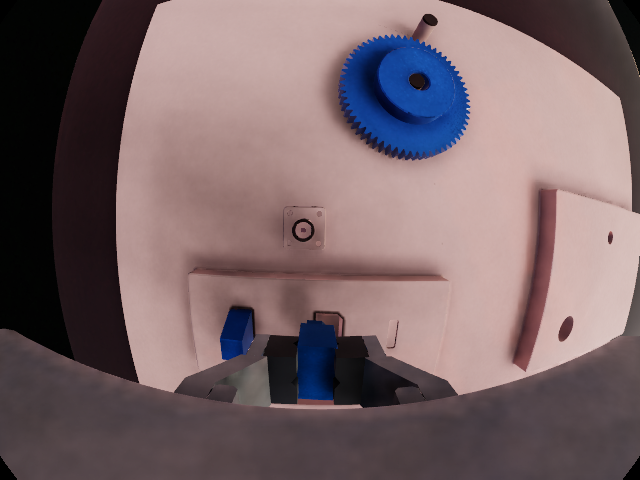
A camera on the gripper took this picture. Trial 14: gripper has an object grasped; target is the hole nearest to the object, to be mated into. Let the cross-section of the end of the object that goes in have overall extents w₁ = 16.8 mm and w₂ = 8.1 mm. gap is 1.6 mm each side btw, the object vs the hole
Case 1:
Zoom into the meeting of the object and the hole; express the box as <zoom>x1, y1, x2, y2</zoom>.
<zoom>250, 260, 380, 390</zoom>
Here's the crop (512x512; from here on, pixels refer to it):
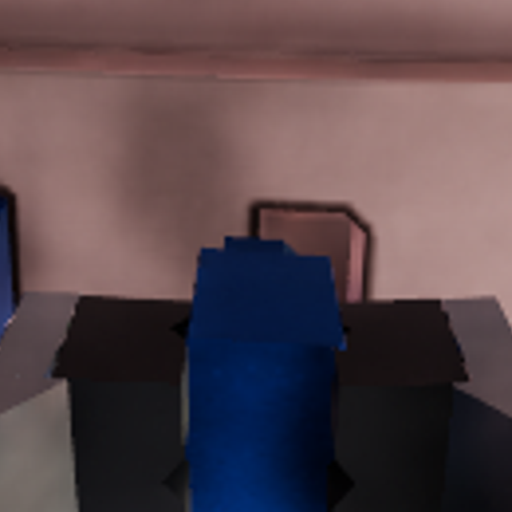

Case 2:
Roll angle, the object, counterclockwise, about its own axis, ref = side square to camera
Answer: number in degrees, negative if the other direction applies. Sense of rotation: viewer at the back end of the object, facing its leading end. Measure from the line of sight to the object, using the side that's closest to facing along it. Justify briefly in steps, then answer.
Across its leading end, its midline runs from (220, 309) to (298, 314)
Square to the camera, that would run from (220, 311) to (298, 312)
So it's rolled about 3° clockwise
Answer: -3

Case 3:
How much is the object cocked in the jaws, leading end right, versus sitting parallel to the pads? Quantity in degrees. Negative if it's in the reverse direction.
0

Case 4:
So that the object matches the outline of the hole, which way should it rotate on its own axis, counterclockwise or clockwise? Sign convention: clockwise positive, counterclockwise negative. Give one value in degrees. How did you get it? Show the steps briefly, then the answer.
Across its leading end, its midline runs from (220, 309) to (298, 314)
Matched to the hole, that would run from (220, 310) to (298, 312)
So it's rolled about 2° clockwise
Answer: -2

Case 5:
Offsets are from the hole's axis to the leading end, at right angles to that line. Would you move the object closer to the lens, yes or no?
No

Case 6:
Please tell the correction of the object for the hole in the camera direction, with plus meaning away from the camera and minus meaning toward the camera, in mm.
+2.2 mm

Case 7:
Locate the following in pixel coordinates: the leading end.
(259, 312)

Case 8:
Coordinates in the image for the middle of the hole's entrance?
(309, 295)

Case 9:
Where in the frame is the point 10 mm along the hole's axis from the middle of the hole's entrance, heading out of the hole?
(314, 338)

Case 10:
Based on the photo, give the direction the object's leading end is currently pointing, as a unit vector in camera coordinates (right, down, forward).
[-0.01, -0.11, 0.99]

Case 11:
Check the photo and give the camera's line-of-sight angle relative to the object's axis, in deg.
28°

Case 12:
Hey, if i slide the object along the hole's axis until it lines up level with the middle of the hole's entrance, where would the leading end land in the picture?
(259, 280)
